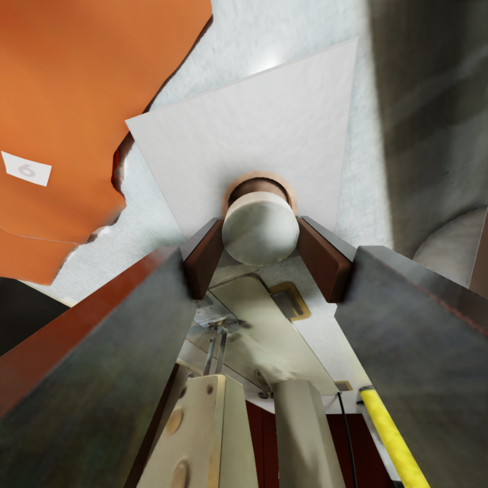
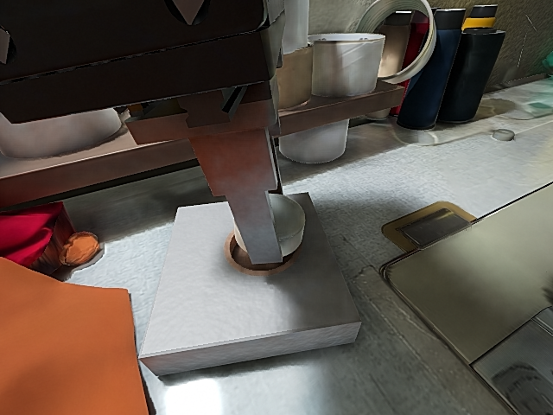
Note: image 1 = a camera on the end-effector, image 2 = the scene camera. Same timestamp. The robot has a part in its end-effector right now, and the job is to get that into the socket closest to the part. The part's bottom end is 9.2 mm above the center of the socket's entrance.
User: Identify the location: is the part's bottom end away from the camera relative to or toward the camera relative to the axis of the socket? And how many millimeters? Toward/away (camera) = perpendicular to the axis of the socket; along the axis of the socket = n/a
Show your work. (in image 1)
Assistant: Image 1: leading end at (258, 224), socket at (258, 212)
Image 2: leading end at (268, 232), socket at (263, 243)
Let g be the gap along the axis, d the offset away from image 1's camera, and s the offset to the right in image 1
s ≈ -0.3 mm
In image 1 it looks 7.2 mm out along the axis: 0.35 g + 0.94 d = 7.2
In image 2 it looks 5.7 mm out along the axis: 0.68 g - 0.06 d + 0.73 s = 5.7
Solving: g = 9.1 mm, d = 4.3 mm
Answer: Away, 4.3 mm
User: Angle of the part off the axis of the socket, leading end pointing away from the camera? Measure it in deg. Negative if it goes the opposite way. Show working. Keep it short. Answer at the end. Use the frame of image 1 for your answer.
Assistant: If it were straight, the part would be seen about 25° from end-on
It's seen about 31° from end-on
Its rear end leans 31 - 25 = 6° away from the camera, so its leading end points toward the camera
Answer: -6
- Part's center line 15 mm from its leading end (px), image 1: (259, 239)
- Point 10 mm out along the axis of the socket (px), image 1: (258, 218)
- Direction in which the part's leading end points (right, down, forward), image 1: [0.04, -0.62, 0.78]
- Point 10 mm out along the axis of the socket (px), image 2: (261, 232)
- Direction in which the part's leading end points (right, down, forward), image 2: [-0.06, 0.77, 0.63]
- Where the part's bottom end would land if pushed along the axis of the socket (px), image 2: (269, 243)
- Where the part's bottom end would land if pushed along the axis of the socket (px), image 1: (258, 218)
